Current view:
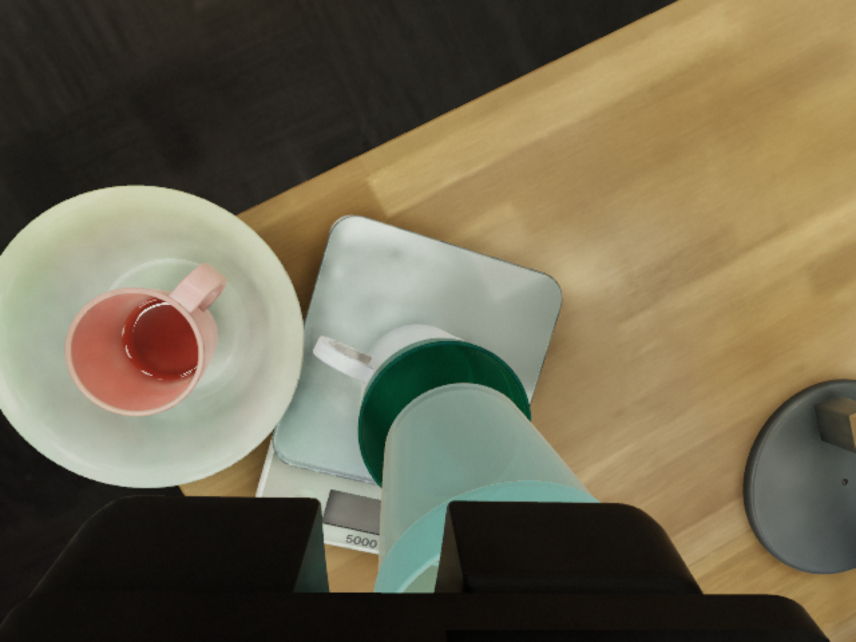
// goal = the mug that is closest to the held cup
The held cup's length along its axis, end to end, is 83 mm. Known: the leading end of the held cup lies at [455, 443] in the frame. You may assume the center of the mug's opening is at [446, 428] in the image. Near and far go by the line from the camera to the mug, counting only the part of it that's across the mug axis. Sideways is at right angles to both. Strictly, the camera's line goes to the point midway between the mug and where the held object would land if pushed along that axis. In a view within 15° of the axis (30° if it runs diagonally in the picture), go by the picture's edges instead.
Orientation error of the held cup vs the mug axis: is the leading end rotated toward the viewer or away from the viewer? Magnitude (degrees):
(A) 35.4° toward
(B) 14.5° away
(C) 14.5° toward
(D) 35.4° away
C
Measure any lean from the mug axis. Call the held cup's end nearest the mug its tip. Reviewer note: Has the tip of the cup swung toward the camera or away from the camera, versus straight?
The tip has swung 14.5° toward the camera.
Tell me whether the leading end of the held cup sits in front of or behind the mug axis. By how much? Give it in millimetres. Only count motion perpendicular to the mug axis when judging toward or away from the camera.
Behind, 0.1 mm
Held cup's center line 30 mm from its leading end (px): [473, 495]
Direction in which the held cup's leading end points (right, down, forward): [-0.16, -0.38, 0.91]
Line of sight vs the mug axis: 20.4°
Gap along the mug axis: 18.9 mm
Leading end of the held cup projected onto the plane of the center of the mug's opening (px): [446, 428]
